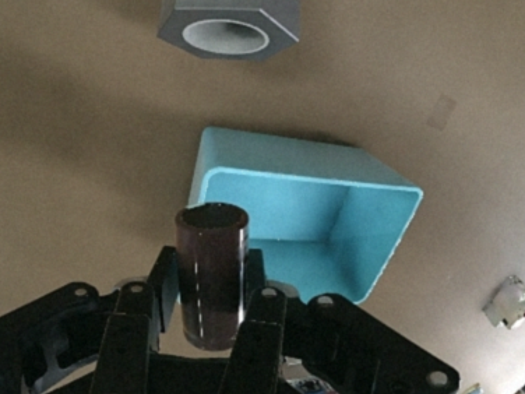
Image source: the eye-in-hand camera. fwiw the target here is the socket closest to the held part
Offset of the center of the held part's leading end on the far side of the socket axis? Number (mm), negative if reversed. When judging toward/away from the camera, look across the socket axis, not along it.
4.8
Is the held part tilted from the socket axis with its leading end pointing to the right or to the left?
left
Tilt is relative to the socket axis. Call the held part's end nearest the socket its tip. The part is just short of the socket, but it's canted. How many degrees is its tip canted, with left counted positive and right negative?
+5°
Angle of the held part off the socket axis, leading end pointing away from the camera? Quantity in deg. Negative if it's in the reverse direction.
-20
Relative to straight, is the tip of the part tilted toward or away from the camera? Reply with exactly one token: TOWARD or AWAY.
TOWARD
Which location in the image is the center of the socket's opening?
(225, 38)
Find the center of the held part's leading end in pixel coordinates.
(211, 215)
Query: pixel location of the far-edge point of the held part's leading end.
(211, 200)
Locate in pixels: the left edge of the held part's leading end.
(173, 214)
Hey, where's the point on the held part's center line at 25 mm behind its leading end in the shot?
(212, 269)
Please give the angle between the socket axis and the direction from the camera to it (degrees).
67
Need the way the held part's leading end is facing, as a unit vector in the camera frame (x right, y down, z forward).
[0.01, -0.98, -0.22]
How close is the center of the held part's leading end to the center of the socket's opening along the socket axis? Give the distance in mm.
70.0 mm
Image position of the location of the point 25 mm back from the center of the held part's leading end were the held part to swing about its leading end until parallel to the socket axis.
(207, 277)
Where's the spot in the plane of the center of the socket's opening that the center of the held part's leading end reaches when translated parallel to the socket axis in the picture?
(226, 43)
